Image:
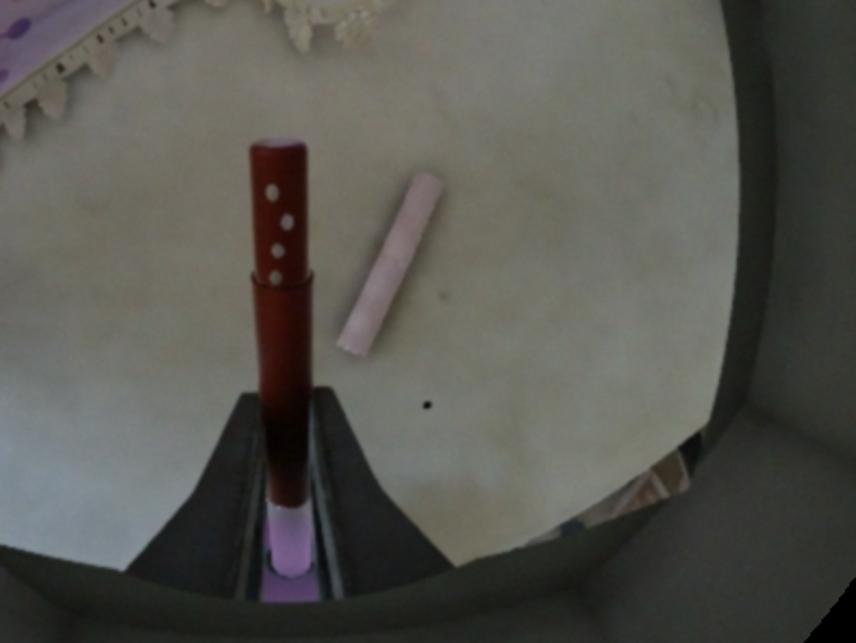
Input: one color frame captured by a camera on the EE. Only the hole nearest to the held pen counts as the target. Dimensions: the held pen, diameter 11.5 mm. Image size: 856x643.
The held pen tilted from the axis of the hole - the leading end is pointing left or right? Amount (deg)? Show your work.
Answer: Leading end at (291, 562)
50 mm back along its center line: (288, 470)
If it were straight, that would be at (286, 473)
The difference has a component of 2.0 px right
At about 4.23 px/mm, that's 2.0 / 4.23 = 0.5 mm
Its tail end leans asin(0.5 / 50) = 1° that way, so its leading end points left
Final answer: left, 1 degree
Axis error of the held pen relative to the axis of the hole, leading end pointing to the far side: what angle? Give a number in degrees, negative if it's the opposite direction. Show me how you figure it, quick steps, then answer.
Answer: Leading end at (291, 562)
50 mm back along its center line: (288, 470)
If it were straight, that would be at (286, 473)
The difference has a component of 2.7 px to the far side
At about 3.16 px/mm, that's 2.7 / 3.16 = 0.9 mm
Its tail end leans asin(0.9 / 50) = 1° that way, so its leading end points to the near side
Final answer: -1
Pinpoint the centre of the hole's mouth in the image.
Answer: (290, 557)
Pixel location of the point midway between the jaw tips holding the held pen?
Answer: (286, 404)
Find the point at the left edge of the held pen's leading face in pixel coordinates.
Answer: (272, 563)
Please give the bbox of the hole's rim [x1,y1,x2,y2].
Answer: [266, 538, 315, 577]
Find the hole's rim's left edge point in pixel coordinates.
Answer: (266, 558)
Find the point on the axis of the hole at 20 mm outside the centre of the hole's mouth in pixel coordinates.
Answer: (289, 527)
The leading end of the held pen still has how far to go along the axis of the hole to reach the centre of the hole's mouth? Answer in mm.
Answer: 0.2 mm
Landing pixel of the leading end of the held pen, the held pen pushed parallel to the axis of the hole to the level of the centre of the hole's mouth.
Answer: (291, 562)
